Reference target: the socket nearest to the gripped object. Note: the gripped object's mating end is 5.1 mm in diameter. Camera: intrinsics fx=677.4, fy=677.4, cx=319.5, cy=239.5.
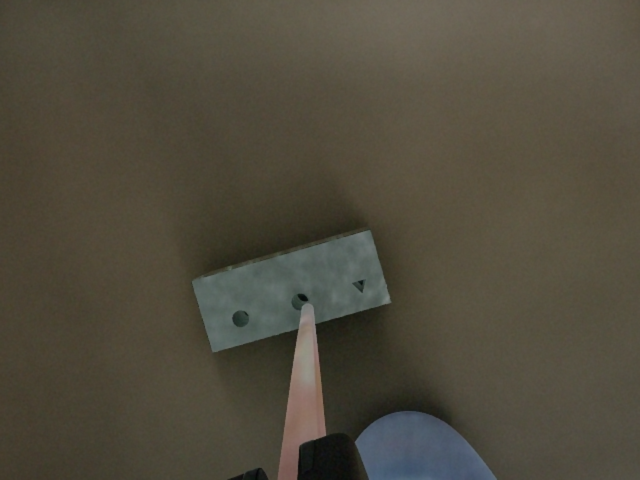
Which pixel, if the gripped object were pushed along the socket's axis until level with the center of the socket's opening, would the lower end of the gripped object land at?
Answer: (309,306)

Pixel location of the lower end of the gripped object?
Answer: (307,308)

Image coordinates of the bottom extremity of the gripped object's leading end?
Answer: (307,314)

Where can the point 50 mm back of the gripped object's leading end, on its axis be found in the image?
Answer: (307,329)

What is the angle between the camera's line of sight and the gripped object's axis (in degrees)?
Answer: 8°

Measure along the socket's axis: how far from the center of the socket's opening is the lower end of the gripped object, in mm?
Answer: Unclear when looking along the axis: about 0 to 20 mm. A look from the side would help.

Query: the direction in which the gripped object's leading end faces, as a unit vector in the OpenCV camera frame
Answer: [-0.02, -0.04, 1.00]

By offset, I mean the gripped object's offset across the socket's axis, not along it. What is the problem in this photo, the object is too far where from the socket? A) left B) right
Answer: B

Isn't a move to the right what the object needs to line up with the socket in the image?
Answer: No

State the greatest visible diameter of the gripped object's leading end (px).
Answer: 11 px

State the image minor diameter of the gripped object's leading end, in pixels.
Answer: 11 px

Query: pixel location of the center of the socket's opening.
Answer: (299,302)

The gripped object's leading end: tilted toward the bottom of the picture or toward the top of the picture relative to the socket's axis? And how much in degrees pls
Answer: down, 1°

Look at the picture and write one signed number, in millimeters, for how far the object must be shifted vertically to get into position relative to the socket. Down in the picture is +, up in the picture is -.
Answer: -1.6 mm

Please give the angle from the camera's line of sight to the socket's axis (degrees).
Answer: 10°
